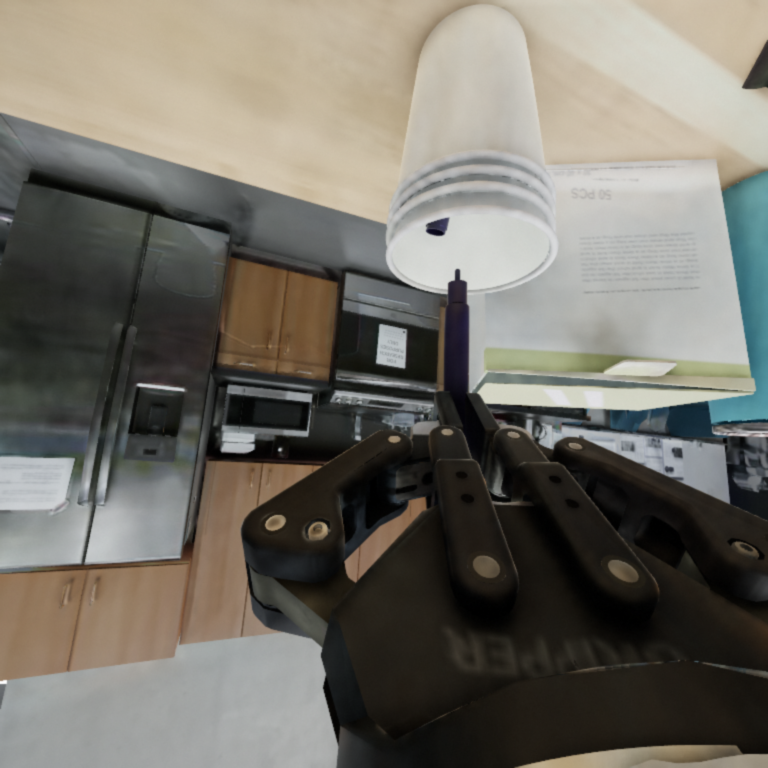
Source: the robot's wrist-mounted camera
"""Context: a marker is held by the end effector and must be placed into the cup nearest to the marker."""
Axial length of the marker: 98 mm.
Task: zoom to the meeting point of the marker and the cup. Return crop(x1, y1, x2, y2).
crop(280, 90, 630, 440)
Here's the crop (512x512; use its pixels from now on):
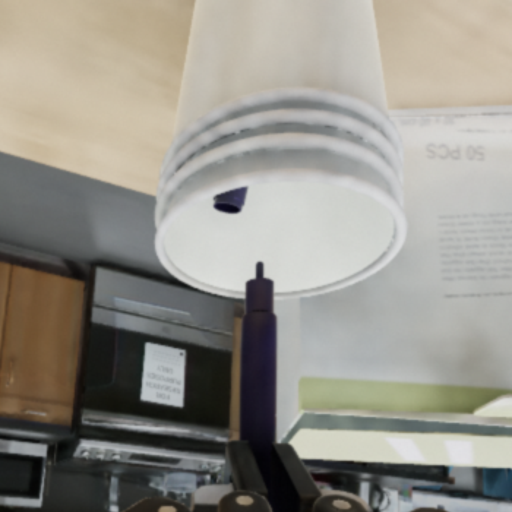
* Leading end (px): (259, 261)
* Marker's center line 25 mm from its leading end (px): (258, 335)
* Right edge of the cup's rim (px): (394, 245)
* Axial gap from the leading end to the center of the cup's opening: 3.3 mm
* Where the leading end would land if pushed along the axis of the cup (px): (260, 252)

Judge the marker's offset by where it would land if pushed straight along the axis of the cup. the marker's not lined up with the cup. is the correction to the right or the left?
to the right

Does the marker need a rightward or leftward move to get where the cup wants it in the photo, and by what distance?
Rightward, 4.5 mm

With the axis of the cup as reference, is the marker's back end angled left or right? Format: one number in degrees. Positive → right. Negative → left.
0

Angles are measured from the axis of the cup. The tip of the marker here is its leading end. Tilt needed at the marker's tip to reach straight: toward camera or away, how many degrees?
Away, 4°

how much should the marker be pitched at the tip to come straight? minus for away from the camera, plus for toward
-4°
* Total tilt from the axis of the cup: 4 degrees
